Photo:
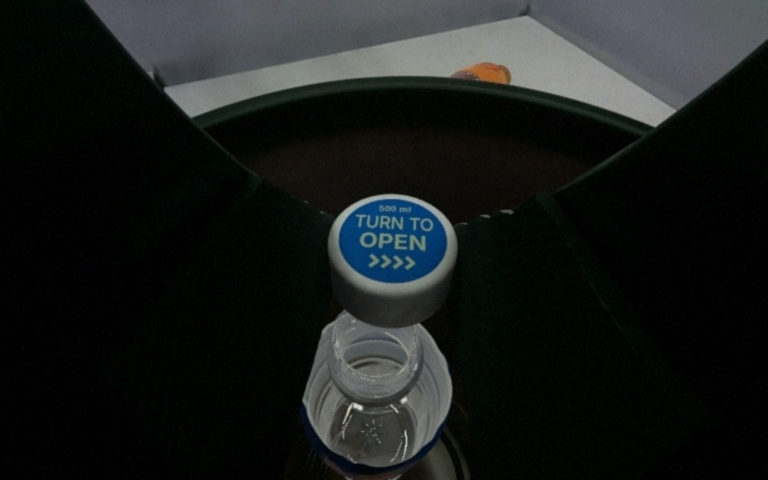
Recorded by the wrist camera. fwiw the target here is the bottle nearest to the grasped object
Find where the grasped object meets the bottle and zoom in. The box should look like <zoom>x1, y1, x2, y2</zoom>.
<zoom>250, 210, 490, 450</zoom>
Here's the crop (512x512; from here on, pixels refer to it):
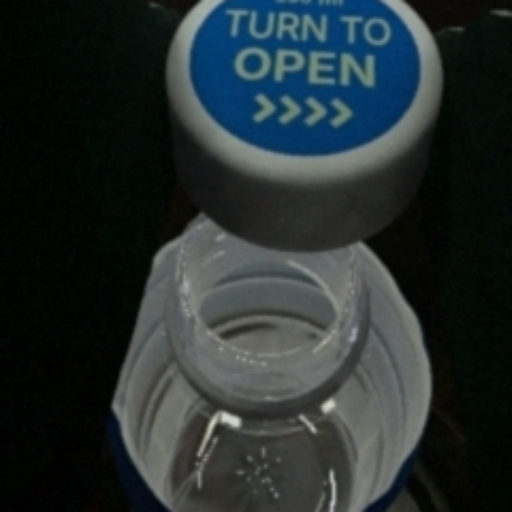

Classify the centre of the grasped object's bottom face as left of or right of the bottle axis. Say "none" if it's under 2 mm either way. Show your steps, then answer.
Bottom at (300, 135), bottle at (268, 267)
Gap along the axis ≈ 17.5 mm
Pushed straight on, it lands at (295, 199)
Its miss has a component of 22.9 px right
Scale that way ≈ 7.3 px/mm
Offset = 22.9 / 7.3 = 3.1 mm
Answer: right

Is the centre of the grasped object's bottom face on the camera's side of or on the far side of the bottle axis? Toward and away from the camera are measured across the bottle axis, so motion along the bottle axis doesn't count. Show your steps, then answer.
Bottom at (300, 135), bottle at (268, 267)
Gap along the axis ≈ 17.5 mm
Pushed straight on, it lands at (295, 199)
Its miss has a component of 69.8 px away from the camera
Scale that way ≈ 6.84 px/mm
Offset = 69.8 / 6.84 = 10.2 mm
Answer: far side
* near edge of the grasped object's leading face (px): (295, 253)
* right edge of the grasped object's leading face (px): (427, 141)
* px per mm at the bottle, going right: 7.5
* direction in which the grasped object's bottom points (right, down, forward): [-0.02, 0.63, 0.78]
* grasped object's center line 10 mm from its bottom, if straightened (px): (304, 88)
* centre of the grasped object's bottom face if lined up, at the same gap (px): (270, 210)
